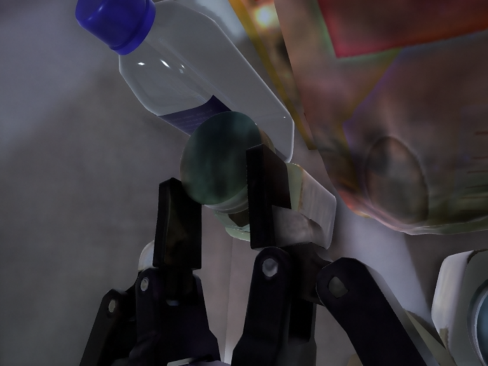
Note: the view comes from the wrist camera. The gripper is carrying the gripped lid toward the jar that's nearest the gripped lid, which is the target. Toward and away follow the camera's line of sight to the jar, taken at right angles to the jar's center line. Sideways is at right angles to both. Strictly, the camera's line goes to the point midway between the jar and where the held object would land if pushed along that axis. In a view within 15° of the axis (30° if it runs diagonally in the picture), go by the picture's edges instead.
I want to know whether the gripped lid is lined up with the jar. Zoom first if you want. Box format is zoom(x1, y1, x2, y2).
zoom(140, 110, 320, 290)
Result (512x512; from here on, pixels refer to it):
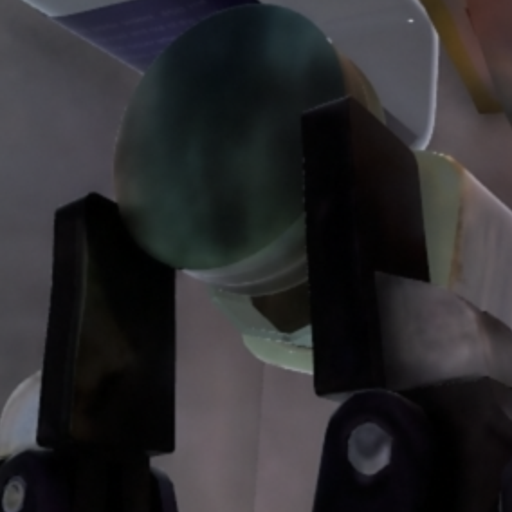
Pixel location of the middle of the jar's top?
[284, 232]
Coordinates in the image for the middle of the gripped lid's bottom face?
[268, 166]
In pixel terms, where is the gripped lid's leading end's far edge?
[181, 127]
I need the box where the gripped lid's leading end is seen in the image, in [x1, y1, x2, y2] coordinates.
[165, 46, 387, 295]
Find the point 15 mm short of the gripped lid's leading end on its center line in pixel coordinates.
[218, 132]
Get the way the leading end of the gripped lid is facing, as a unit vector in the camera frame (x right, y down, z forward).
[0.49, 0.30, 0.82]
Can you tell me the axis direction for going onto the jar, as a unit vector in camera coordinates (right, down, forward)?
[0.51, 0.25, 0.82]
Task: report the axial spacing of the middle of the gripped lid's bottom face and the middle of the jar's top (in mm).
10.3 mm
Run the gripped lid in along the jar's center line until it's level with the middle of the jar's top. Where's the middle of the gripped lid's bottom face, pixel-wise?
[299, 182]
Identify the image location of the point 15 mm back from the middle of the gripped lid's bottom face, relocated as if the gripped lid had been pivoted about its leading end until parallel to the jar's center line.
[215, 137]
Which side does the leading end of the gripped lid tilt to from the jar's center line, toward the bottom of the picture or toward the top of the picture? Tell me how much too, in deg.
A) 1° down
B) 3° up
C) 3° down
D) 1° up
C
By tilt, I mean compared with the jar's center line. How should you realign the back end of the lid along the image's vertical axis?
Tilt it down
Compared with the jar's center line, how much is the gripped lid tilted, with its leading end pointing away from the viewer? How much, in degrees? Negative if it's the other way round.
0
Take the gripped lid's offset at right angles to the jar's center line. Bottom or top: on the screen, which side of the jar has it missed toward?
top
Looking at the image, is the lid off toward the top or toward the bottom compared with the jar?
It's off toward the top of the image.
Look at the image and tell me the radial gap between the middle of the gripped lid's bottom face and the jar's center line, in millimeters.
9.5 mm
